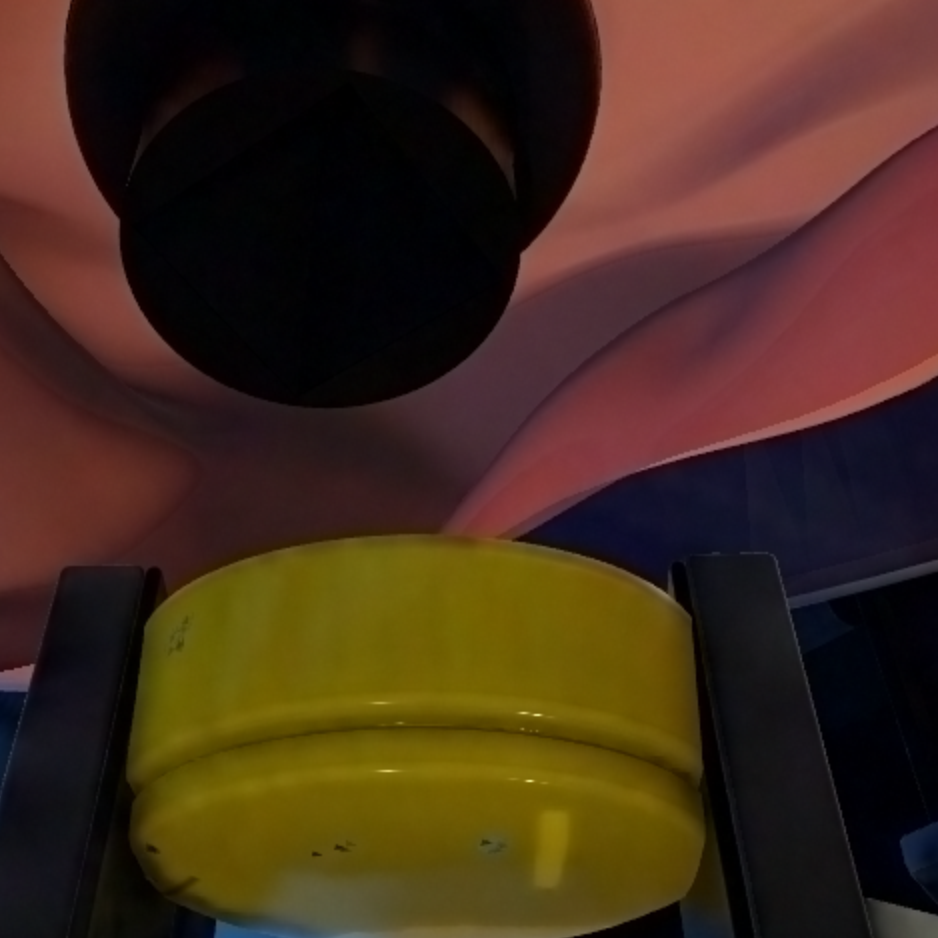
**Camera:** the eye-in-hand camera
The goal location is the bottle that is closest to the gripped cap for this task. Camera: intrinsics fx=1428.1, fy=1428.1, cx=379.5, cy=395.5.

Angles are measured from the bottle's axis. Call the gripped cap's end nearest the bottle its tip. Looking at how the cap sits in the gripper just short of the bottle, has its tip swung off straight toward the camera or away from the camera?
Its tip has swung 17.5° toward the camera.
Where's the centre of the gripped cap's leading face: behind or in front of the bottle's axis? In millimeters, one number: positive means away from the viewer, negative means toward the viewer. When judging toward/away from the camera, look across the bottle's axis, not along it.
18
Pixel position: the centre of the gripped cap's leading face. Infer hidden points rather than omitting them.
(419, 667)
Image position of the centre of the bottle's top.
(320, 252)
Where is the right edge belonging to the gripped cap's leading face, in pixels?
(696, 672)
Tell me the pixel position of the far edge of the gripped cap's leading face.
(408, 763)
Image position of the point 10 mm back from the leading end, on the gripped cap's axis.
(419, 805)
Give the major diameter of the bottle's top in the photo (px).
405 px
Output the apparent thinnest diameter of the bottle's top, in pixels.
340 px
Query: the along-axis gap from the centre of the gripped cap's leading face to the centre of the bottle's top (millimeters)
27 mm
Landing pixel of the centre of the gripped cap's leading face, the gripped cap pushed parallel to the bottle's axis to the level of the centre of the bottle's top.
(415, 429)
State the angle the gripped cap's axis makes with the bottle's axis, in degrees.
17.5°
